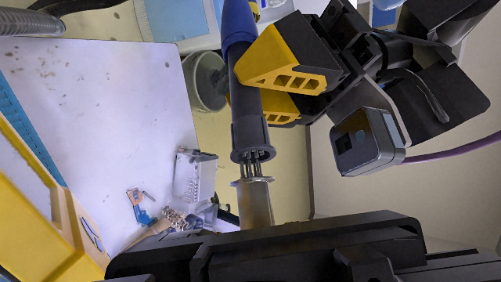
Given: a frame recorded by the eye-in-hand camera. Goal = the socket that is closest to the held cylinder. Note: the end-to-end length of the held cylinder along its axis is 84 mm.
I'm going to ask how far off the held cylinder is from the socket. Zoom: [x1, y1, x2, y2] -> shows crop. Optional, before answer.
[180, 110, 300, 230]
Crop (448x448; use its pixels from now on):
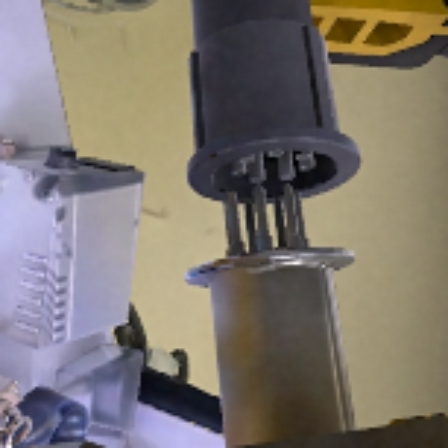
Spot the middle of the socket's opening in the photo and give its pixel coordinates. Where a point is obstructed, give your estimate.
(274, 175)
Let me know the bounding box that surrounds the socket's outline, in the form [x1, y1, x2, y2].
[213, 151, 336, 196]
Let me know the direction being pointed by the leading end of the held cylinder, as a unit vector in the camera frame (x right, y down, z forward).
[-0.12, -0.94, 0.33]
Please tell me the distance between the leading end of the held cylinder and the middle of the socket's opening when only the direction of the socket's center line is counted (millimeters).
1.7 mm
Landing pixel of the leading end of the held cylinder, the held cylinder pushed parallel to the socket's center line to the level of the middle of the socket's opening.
(259, 184)
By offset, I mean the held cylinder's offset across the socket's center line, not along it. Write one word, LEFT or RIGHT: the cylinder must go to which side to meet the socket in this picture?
RIGHT
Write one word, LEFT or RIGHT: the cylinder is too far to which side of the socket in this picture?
LEFT
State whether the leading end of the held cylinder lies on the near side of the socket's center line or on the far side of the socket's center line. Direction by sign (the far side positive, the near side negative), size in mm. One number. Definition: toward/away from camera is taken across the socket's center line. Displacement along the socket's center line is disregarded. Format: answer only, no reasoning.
3.6
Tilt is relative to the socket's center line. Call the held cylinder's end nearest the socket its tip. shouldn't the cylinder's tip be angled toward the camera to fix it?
no
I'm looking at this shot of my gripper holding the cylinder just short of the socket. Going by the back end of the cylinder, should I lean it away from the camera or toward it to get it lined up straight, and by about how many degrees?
Toward the camera, 6°
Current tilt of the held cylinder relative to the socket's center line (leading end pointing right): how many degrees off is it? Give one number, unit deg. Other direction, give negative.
-1
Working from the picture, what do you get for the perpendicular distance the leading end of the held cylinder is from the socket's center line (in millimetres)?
4.6 mm
